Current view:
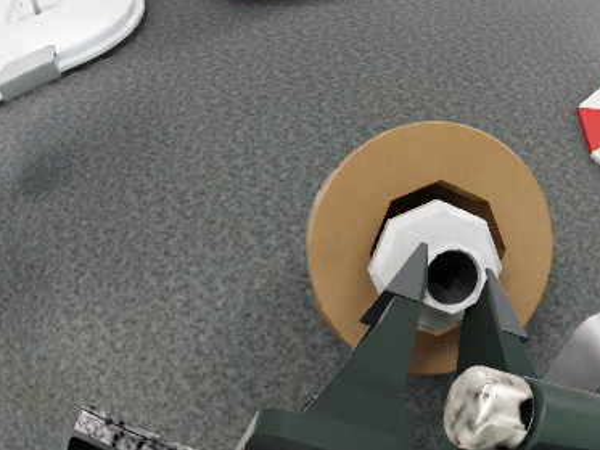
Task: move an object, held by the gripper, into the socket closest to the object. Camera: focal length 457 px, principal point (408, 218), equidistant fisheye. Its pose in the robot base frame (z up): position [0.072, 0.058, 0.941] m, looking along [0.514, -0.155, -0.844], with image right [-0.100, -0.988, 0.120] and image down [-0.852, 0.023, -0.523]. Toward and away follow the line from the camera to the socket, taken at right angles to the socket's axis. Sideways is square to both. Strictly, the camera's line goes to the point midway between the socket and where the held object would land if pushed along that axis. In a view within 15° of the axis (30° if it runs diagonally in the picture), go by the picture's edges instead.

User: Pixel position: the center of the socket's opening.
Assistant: (441, 252)

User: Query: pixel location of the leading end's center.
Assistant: (433, 267)

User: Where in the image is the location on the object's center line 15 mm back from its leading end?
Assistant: (446, 274)

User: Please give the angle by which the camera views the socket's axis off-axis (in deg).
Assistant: 19

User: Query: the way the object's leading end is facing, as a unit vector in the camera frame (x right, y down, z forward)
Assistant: [-0.22, -0.07, 0.97]

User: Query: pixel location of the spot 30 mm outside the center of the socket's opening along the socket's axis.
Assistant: (470, 262)

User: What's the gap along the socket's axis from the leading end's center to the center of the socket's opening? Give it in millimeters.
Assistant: 3.3 mm

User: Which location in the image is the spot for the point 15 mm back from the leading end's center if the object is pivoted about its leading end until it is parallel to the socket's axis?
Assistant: (446, 273)

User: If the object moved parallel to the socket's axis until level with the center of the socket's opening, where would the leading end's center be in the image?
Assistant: (431, 265)

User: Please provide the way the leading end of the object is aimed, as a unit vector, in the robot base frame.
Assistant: [0.58, 0.07, -0.81]

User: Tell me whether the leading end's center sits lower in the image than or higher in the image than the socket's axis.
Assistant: lower

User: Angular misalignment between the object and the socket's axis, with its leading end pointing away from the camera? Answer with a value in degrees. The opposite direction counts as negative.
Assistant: 0

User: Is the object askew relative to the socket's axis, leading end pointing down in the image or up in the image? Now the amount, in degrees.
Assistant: 2° up

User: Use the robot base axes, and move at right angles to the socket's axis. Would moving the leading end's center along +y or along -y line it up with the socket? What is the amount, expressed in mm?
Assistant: 3.9 mm -y

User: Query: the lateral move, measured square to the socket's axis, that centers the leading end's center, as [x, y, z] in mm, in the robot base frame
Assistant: [4.4, -3.9, 2.6]

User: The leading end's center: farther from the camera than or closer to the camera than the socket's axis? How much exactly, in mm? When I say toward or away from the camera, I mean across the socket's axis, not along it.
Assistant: 1.4 mm closer

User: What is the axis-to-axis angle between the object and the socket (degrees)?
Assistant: 2
